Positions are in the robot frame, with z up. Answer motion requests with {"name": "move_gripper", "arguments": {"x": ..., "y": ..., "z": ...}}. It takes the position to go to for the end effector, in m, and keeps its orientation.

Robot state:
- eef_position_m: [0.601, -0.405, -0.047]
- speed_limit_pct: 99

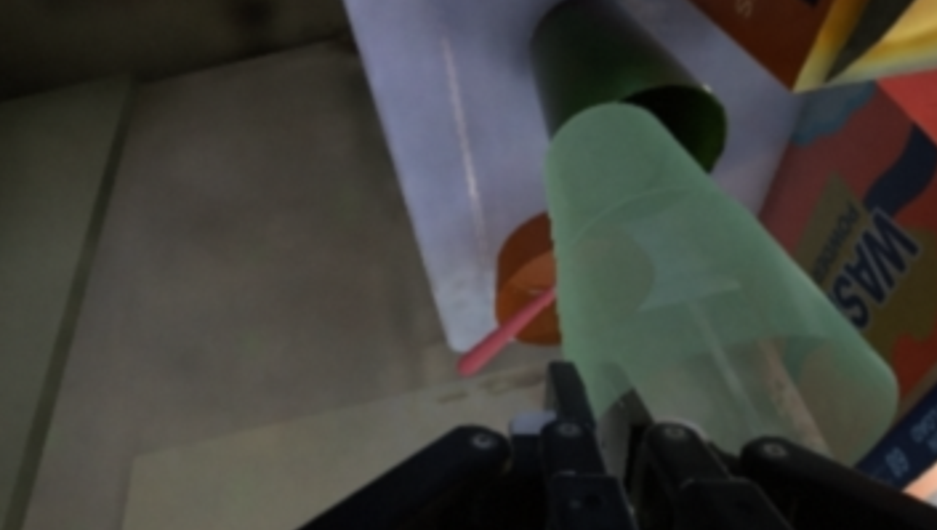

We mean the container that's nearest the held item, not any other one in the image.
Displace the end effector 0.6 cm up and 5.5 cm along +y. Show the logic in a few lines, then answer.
Now at [0.601, -0.405, -0.047]
Move by [0.000, 0.055, 0.006]
x: 0.601 + 0.000 = 0.601
y: -0.405 + 0.055 = -0.350
z: -0.047 + 0.006 = -0.041
So: {"name": "move_gripper", "arguments": {"x": 0.601, "y": -0.350, "z": -0.041}}
